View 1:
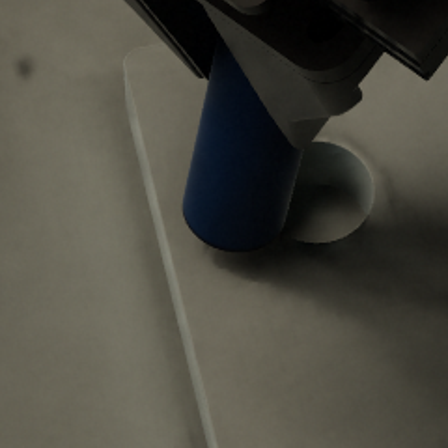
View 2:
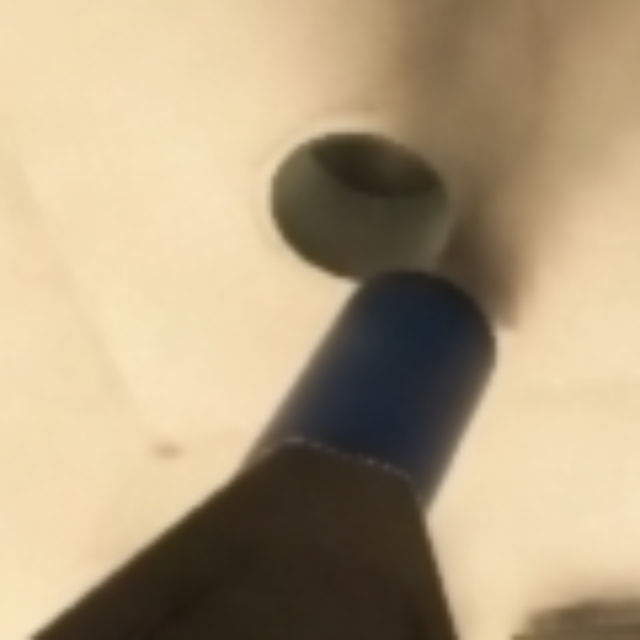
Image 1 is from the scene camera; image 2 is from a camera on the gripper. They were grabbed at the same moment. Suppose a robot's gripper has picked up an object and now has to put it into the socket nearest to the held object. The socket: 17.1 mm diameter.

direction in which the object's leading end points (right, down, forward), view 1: [-0.21, 0.61, 0.76]
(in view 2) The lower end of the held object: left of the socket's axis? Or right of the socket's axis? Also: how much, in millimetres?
right, 8.5 mm
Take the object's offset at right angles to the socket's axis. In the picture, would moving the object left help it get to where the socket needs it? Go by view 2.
Yes
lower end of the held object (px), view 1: (233, 211)
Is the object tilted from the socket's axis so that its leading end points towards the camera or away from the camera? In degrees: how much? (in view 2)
away, 5.5°
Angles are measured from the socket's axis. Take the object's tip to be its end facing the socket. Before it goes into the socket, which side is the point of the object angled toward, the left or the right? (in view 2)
It's angled toward the right.
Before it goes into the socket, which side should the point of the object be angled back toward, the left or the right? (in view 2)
It should be angled back toward the left.
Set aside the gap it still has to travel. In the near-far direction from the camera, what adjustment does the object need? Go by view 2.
Move it nearer the camera.
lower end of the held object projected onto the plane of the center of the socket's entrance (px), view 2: (424, 315)
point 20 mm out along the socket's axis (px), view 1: (319, 127)
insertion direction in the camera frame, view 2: [0.12, -0.49, 0.87]
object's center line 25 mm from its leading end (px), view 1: (257, 110)
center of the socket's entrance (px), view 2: (360, 209)
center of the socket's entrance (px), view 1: (316, 191)
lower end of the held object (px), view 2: (419, 339)
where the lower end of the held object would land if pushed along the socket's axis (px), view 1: (233, 222)
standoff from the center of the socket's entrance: 3.4 mm
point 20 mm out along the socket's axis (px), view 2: (316, 352)
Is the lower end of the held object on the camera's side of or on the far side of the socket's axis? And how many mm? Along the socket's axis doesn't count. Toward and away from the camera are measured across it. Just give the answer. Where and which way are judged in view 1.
camera's side, 5.5 mm
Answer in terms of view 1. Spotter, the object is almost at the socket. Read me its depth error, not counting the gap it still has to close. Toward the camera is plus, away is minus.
+5.5 mm
